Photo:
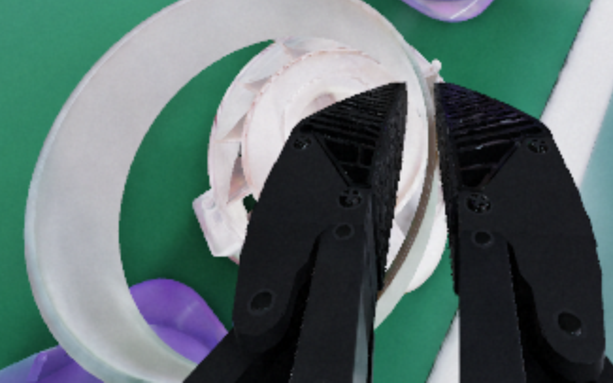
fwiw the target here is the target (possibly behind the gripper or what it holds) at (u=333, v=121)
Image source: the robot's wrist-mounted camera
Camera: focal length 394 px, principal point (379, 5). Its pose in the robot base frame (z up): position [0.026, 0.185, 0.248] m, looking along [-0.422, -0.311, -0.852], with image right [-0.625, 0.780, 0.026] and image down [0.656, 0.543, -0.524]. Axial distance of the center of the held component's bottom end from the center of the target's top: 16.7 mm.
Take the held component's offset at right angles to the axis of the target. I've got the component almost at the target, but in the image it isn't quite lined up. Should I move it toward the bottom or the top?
top
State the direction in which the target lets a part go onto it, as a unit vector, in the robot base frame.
[0.00, 0.00, -1.00]
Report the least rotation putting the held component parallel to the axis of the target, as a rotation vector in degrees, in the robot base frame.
[-5, 1, 0]
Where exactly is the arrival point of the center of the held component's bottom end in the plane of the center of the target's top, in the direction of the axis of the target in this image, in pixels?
(286, 174)
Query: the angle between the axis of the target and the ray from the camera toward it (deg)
16°
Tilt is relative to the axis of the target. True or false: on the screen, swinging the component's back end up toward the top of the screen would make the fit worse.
True
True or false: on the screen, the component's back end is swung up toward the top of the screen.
True
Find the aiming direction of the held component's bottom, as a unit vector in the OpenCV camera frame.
[0.04, 0.58, 0.81]
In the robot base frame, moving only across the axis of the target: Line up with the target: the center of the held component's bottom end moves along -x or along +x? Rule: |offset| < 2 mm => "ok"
-x
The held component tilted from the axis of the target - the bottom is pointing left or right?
Right
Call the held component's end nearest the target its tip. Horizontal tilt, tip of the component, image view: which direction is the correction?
Left
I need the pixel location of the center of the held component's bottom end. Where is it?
(279, 168)
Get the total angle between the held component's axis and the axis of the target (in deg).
6°
